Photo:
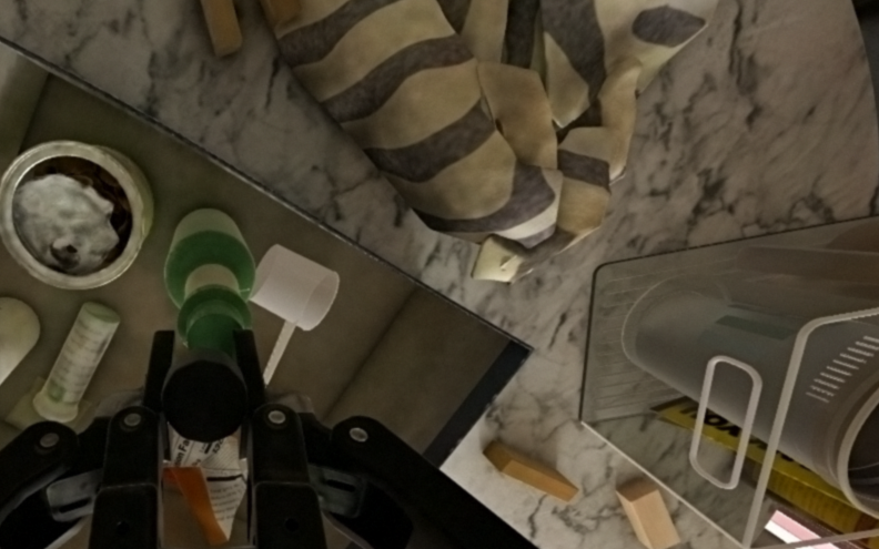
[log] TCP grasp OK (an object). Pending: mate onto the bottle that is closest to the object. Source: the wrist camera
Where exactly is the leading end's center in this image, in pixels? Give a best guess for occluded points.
(204, 384)
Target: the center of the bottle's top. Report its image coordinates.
(216, 341)
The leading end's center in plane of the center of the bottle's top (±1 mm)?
no
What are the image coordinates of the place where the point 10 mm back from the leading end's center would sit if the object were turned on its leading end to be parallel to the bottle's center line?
(204, 403)
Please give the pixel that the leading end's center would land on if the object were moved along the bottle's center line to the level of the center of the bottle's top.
(203, 349)
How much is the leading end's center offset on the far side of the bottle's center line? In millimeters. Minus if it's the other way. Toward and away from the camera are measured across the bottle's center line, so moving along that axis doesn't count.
2.8
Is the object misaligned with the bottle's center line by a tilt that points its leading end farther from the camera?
yes
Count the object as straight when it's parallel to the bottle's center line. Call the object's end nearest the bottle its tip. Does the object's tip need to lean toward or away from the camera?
It needs to lean toward the camera.
